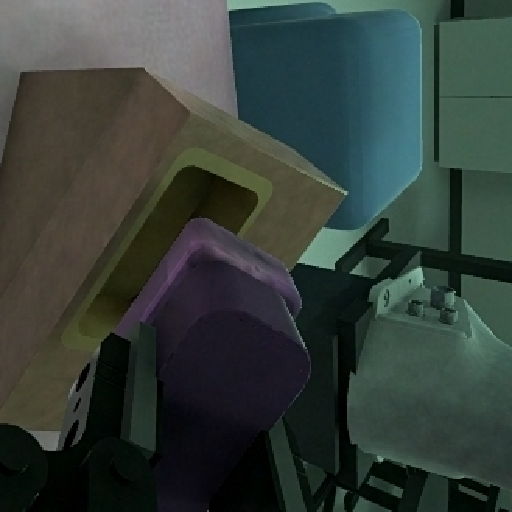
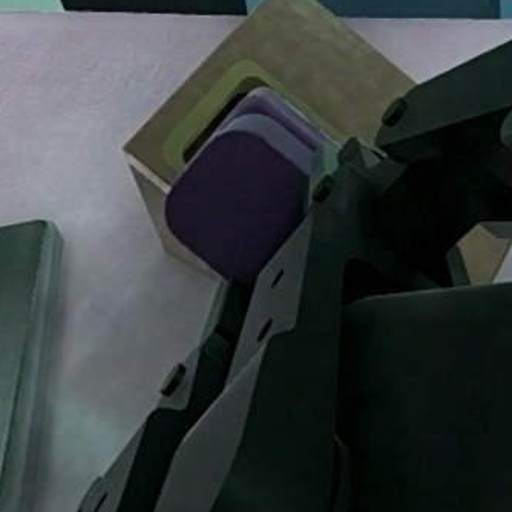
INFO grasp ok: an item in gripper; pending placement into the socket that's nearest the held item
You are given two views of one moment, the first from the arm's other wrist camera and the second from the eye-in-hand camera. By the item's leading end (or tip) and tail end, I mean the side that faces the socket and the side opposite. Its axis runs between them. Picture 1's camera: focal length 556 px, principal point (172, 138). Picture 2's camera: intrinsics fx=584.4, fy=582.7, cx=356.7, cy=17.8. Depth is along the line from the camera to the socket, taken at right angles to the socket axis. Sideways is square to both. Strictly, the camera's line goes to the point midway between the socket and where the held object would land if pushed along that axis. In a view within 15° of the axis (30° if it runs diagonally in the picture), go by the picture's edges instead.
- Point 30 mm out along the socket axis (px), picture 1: (214, 330)
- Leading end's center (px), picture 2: (311, 195)

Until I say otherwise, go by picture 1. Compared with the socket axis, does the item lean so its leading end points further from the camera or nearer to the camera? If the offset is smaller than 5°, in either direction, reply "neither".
Further
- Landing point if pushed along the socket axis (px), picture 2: (293, 201)
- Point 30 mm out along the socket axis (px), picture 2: (316, 165)
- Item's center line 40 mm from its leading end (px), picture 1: (194, 436)
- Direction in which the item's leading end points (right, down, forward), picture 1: [-0.05, -0.25, 0.97]
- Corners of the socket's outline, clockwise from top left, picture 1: (184, 160), (264, 195), (157, 347), (71, 333)
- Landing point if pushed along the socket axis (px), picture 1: (147, 270)

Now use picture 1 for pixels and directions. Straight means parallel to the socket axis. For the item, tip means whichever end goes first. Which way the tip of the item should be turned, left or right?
It should be turned to the left.
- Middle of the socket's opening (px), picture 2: (294, 176)

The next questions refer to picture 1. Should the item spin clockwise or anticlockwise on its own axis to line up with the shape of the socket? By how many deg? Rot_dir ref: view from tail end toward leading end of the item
Anticlockwise, 0.2°
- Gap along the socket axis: 25 mm
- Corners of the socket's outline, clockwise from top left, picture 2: (250, 70), (402, 195), (341, 291), (175, 155)
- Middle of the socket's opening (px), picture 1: (169, 263)
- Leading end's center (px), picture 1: (181, 327)
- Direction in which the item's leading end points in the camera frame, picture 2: [-0.02, 0.00, 1.00]

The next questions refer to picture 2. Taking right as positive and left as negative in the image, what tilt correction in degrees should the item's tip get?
-15.3°

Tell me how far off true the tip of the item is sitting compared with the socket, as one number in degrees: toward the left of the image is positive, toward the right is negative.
-15.3°

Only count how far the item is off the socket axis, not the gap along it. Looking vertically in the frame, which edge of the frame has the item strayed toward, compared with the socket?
The bottom edge

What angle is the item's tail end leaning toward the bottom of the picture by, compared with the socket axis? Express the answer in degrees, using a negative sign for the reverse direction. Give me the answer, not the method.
+20.6

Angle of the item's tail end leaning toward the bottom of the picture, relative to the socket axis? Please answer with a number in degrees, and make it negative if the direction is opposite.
+20.6
